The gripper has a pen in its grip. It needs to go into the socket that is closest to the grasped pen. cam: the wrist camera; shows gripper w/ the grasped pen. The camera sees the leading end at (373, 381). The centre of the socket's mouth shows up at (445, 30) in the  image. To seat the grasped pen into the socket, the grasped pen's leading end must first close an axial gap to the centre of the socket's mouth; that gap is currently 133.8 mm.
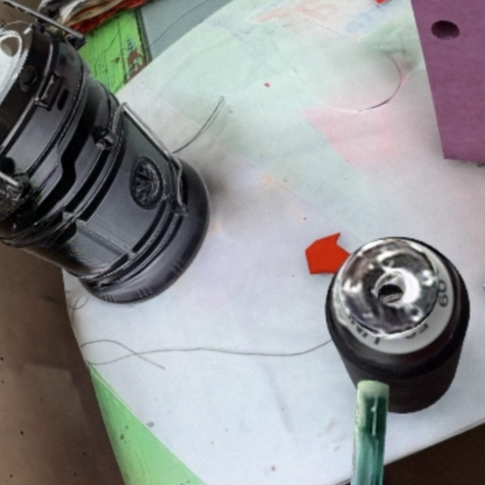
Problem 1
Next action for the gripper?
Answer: Swing the pen's rear end 7° left and 3° toward the camera, pivoting on its leading end. Move the pen 2 mm right and 2 mm toward the camera. Then slide it straight in.
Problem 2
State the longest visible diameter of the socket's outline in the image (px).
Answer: 29 px
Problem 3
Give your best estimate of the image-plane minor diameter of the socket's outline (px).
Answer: 19 px
